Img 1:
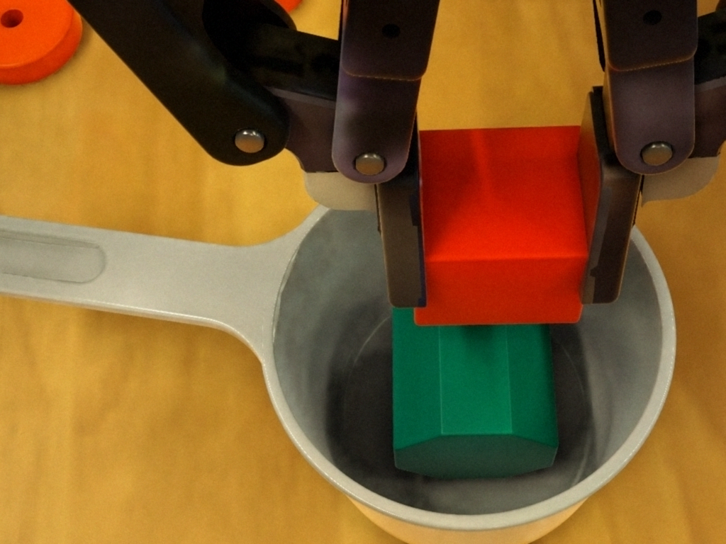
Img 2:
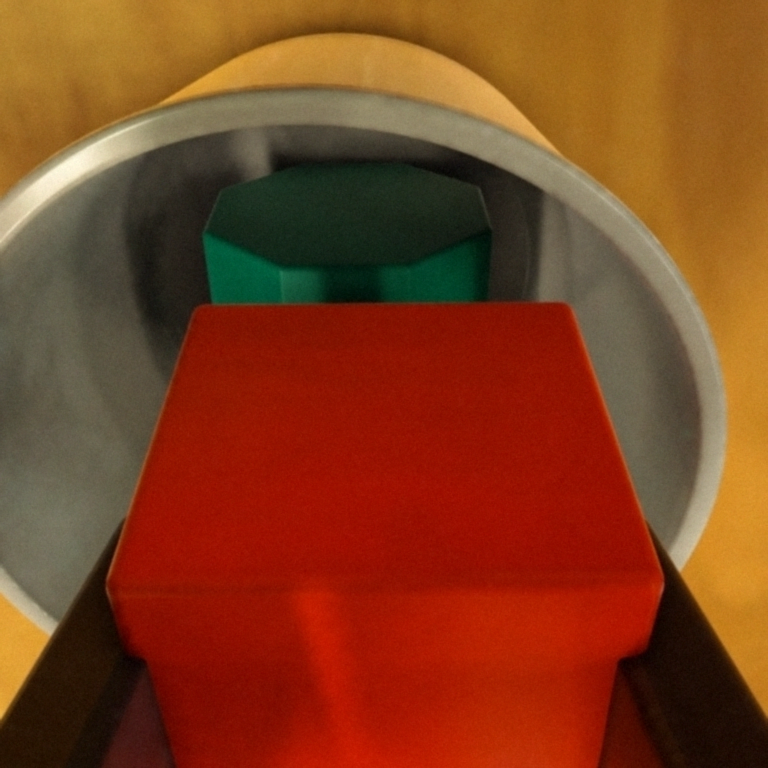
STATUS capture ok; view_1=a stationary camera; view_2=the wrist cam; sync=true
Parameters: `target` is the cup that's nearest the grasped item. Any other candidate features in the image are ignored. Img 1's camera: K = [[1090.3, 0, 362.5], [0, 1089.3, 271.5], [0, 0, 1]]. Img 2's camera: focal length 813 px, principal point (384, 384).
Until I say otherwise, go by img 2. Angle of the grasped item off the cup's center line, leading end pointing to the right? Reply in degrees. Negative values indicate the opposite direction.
-1
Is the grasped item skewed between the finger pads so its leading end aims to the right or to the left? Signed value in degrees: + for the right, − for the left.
0
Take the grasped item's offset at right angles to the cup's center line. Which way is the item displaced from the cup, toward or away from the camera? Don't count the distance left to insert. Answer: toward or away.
toward
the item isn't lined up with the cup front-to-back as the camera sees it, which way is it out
forward, toward the camera
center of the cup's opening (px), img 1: (464, 322)
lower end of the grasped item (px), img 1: (494, 264)
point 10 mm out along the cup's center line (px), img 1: (463, 302)
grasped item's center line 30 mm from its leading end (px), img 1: (500, 195)
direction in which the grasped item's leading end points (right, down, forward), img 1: [0.07, 0.43, 0.90]
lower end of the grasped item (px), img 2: (383, 423)
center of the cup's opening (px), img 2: (323, 496)
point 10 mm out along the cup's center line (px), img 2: (316, 562)
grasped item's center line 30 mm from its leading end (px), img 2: (385, 684)
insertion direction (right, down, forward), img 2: [0.01, -0.55, 0.83]
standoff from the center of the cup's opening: 3 mm
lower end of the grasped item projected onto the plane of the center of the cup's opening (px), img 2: (383, 407)
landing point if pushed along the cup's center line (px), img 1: (493, 269)
